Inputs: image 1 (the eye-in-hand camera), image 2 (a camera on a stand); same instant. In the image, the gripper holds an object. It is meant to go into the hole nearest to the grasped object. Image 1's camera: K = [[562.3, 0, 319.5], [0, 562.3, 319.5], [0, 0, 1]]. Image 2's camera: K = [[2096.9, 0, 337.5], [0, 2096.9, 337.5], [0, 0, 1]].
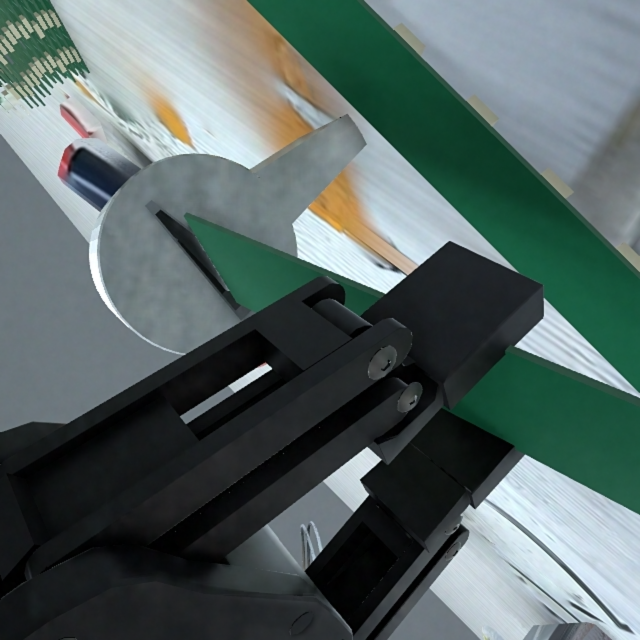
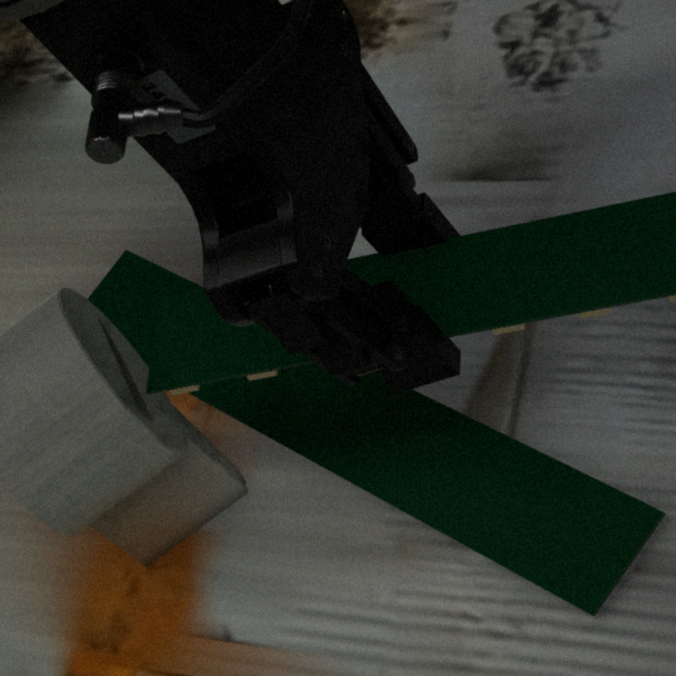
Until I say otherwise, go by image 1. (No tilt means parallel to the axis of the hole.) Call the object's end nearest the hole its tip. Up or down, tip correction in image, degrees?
Down 17°
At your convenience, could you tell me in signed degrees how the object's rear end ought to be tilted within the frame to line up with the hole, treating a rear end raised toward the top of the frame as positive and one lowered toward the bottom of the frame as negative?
+17°
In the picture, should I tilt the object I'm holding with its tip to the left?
No
